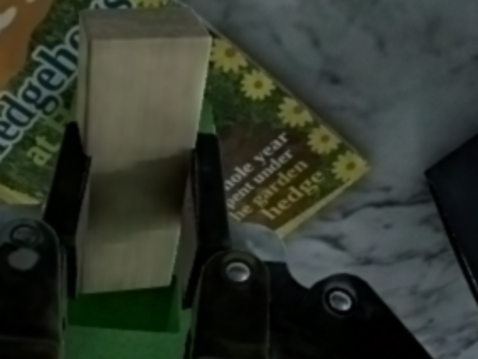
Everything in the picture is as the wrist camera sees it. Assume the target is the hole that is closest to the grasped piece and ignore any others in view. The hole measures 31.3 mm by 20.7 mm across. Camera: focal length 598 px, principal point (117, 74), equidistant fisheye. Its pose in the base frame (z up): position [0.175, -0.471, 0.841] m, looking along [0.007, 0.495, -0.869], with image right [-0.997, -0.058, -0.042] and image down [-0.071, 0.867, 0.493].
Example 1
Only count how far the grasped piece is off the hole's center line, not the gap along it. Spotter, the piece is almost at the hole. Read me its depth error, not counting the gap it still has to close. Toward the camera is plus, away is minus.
-9.6 mm
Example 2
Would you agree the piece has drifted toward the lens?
No
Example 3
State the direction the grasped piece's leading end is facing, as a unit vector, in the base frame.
[-0.02, 1.00, 0.00]
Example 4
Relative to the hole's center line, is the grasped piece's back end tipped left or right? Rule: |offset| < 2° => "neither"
neither
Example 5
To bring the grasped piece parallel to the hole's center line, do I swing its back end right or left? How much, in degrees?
right, 1°
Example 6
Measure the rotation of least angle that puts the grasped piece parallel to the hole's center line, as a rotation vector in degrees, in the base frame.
[0, 0, -1]
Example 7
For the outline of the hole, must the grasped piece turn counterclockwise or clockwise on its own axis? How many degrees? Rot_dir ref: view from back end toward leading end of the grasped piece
clockwise, 12°
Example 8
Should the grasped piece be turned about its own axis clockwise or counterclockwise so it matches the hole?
clockwise
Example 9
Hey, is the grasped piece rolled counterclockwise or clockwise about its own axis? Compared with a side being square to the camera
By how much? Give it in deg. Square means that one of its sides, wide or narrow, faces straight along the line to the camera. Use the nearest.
counterclockwise, 12°
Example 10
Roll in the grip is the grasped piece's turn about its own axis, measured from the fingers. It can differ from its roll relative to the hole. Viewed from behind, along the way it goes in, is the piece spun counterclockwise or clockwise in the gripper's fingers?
counterclockwise
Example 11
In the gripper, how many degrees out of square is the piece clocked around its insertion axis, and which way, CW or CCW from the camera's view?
13° CCW
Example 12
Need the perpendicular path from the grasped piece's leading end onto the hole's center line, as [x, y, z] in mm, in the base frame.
[-0.4, 0.0, 9.6]
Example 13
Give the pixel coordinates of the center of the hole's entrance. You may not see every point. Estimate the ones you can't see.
(120, 299)
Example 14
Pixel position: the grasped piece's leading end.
(120, 272)
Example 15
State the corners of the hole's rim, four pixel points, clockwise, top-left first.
(66, 267), (177, 274), (179, 333), (58, 325)
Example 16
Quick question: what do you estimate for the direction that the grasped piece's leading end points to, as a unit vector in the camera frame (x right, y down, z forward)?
[-0.04, 0.87, 0.50]
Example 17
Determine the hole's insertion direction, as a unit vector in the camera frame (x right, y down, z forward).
[-0.06, 0.87, 0.49]
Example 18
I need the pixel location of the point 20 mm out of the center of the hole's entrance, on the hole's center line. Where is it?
(125, 249)
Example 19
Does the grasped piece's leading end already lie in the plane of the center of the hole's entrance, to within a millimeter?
yes
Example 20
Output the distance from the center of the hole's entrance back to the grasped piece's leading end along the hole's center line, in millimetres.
0.5 mm
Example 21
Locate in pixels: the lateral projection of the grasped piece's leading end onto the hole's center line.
(120, 298)
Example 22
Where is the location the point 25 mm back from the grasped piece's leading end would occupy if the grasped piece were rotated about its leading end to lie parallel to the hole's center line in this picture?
(126, 207)
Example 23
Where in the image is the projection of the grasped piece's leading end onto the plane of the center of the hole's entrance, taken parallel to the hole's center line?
(120, 273)
